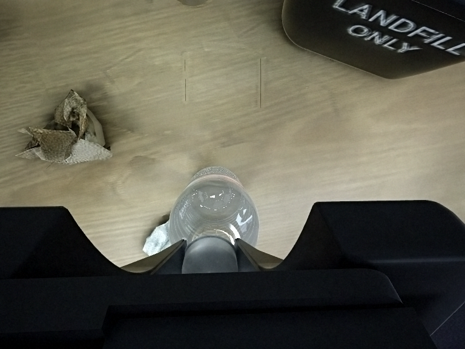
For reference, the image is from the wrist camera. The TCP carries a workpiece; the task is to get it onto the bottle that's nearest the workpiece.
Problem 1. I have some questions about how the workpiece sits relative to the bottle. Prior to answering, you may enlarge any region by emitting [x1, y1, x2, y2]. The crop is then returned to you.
[170, 210, 270, 310]
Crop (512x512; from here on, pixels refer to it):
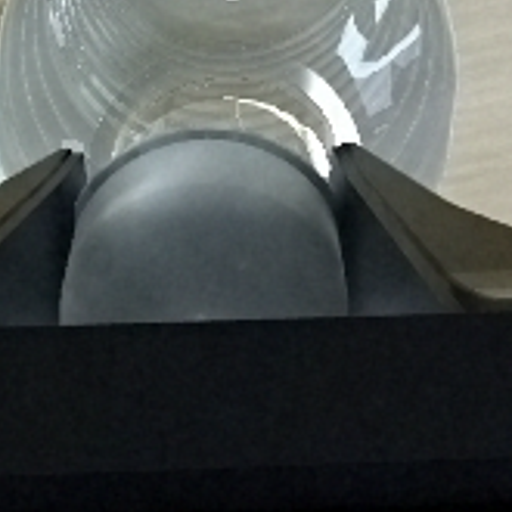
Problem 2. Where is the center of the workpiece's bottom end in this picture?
(207, 262)
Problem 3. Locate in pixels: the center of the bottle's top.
(225, 219)
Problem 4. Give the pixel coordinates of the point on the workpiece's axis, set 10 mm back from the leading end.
(204, 313)
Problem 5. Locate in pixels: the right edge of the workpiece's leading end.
(352, 263)
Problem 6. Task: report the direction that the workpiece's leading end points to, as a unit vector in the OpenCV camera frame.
[-0.06, -0.16, 0.99]
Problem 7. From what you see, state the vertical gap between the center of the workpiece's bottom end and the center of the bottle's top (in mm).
4.7
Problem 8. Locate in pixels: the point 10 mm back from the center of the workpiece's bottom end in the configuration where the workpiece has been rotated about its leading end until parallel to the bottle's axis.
(205, 307)
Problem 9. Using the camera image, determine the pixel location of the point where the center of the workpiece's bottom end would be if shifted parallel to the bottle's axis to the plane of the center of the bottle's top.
(208, 242)
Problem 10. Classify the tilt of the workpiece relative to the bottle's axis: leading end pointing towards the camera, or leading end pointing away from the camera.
Towards
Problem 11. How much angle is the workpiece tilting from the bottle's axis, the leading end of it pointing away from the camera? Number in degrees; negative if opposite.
-3.1
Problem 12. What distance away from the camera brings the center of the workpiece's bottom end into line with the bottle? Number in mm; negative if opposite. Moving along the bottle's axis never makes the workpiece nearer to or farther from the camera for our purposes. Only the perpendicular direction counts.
-2.5
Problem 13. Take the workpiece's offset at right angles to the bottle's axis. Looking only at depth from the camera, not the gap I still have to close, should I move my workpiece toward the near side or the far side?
Toward the near side.
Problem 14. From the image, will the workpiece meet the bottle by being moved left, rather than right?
No
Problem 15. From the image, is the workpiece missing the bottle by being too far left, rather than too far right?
Yes
